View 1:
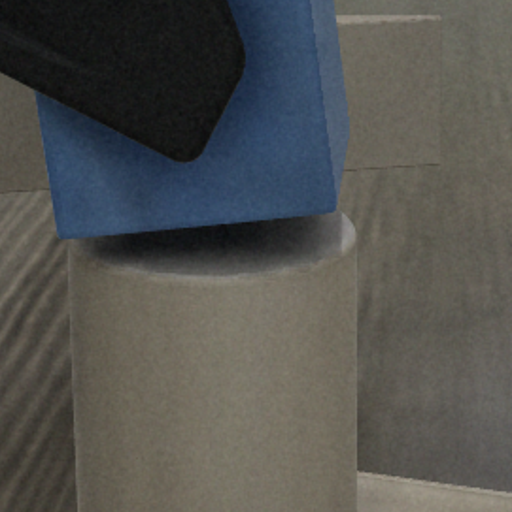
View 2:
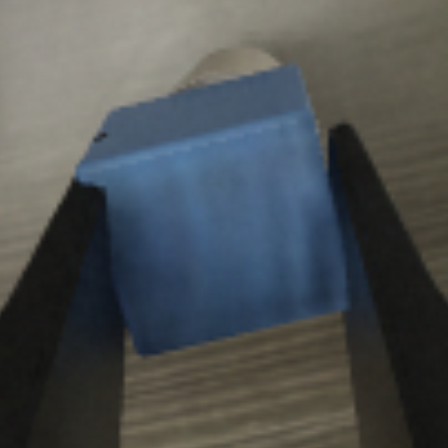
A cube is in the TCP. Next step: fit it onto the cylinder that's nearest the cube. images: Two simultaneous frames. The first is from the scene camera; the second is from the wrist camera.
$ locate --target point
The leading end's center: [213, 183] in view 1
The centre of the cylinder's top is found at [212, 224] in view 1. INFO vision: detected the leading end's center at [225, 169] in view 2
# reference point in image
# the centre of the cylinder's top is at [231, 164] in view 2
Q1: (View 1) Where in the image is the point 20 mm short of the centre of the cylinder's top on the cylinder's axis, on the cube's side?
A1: [210, 35]
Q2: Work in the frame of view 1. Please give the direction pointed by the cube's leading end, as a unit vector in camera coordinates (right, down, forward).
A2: [0.13, 0.98, 0.15]
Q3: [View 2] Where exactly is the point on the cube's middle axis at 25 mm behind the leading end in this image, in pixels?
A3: [222, 227]
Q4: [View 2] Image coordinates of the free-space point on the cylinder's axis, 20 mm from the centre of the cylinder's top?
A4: [227, 188]
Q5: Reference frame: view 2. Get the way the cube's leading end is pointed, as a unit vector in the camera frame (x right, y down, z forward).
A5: [-0.03, -0.31, 0.95]
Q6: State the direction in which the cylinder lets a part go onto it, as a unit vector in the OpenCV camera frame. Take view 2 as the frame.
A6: [-0.02, -0.19, 0.98]
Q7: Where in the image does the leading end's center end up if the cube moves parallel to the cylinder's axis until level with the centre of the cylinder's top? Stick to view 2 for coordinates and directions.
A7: [226, 165]
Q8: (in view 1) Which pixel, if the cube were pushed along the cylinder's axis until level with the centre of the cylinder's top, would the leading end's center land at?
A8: [214, 221]
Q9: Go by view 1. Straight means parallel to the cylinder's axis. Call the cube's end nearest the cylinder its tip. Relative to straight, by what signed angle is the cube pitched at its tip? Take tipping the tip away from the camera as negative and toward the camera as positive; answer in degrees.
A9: +2°
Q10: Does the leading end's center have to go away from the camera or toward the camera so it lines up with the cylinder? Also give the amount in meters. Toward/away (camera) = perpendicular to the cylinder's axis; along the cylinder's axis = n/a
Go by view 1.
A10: toward, 0.0007 m
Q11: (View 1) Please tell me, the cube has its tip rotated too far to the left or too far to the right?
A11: Too far to the right.
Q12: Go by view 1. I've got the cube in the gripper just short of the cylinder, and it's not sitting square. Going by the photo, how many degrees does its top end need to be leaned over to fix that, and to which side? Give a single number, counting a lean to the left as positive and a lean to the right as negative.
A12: -7°
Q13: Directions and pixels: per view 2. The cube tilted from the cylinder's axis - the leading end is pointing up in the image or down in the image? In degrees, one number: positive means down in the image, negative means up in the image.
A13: -7
